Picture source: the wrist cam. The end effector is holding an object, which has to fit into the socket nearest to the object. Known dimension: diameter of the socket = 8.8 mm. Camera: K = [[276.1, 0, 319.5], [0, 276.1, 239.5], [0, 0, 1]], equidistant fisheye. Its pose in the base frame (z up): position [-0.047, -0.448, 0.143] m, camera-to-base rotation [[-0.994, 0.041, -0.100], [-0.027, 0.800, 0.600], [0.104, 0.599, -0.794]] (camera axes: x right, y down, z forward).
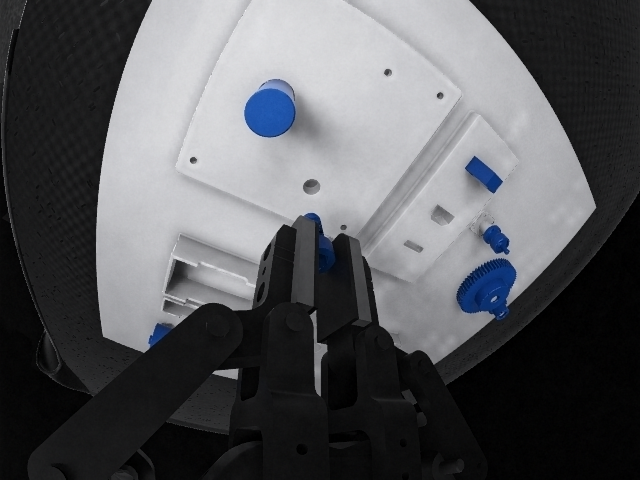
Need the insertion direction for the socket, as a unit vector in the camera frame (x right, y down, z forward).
[-0.10, -0.60, 0.79]
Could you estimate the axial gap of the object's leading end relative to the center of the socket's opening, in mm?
26 mm
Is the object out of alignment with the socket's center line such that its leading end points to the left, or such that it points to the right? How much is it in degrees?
Unclear from this view: somewhere between 11.0° left and 23.0° right. I'd look again from closer, or from another side.
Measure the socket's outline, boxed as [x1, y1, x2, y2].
[303, 179, 320, 194]
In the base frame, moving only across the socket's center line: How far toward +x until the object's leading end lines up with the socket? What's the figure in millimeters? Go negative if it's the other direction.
-2
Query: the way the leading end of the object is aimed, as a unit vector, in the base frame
[0.02, 0.01, -1.00]
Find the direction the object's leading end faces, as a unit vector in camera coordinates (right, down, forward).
[-0.12, -0.59, 0.80]
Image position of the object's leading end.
x=311, y=220
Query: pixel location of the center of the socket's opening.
x=311, y=187
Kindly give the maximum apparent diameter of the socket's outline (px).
17 px
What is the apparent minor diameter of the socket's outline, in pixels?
15 px
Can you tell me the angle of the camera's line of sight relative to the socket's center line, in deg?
26.4°
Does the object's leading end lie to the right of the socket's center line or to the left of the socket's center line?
left
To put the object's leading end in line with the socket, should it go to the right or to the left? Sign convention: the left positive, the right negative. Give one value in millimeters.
-3
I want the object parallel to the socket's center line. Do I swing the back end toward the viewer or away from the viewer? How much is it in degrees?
Can't tell exactly from this view: somewhere between 23.0° toward and 11.0° away. I'd look again from closer, or from another side.
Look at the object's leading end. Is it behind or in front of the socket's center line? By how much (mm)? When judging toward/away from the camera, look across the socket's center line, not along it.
behind, 3 mm
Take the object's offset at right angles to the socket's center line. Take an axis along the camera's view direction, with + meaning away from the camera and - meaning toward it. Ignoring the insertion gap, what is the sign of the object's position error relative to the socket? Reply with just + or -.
+
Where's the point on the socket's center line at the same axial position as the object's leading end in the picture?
x=316, y=212
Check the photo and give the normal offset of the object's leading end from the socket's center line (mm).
4 mm
